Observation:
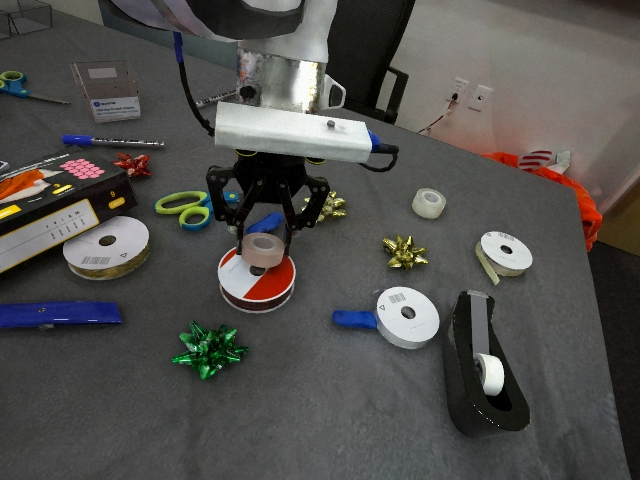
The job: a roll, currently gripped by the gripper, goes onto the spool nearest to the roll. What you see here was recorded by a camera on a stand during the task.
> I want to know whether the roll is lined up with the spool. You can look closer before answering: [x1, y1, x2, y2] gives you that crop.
[190, 190, 340, 340]
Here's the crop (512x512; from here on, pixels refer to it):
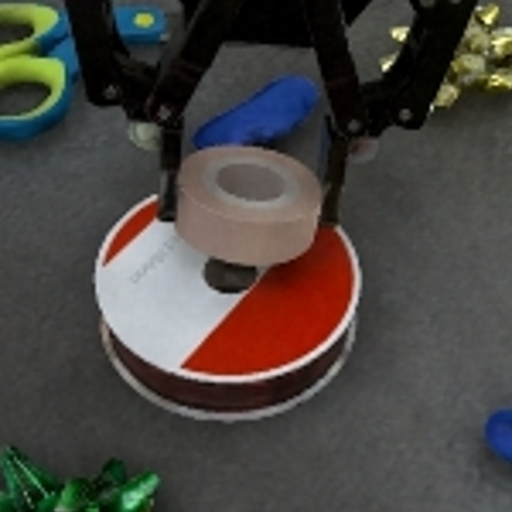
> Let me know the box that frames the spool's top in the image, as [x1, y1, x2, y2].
[94, 177, 360, 381]
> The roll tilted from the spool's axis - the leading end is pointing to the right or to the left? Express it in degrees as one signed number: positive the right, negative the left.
-6
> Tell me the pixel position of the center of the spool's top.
(230, 272)
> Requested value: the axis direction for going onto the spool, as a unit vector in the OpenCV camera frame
[-0.15, 0.69, 0.71]
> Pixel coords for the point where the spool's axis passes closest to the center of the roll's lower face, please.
(231, 240)
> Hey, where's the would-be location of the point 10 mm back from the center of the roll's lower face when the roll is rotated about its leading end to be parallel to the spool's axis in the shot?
(244, 207)
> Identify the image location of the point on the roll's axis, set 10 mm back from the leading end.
(247, 202)
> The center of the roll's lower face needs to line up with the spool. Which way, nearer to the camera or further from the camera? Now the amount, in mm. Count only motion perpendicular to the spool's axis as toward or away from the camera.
7.9 mm nearer
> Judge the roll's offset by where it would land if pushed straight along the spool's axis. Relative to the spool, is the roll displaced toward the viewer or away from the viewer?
Away from the viewer
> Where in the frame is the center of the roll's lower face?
(243, 225)
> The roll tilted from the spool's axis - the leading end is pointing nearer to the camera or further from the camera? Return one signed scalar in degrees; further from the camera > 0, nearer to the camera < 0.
-16
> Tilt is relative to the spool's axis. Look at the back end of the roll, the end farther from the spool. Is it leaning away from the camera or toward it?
Away
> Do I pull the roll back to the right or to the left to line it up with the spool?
left
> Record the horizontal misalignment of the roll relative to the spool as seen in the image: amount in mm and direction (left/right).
3.9 mm right
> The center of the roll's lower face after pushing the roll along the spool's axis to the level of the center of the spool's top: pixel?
(241, 256)
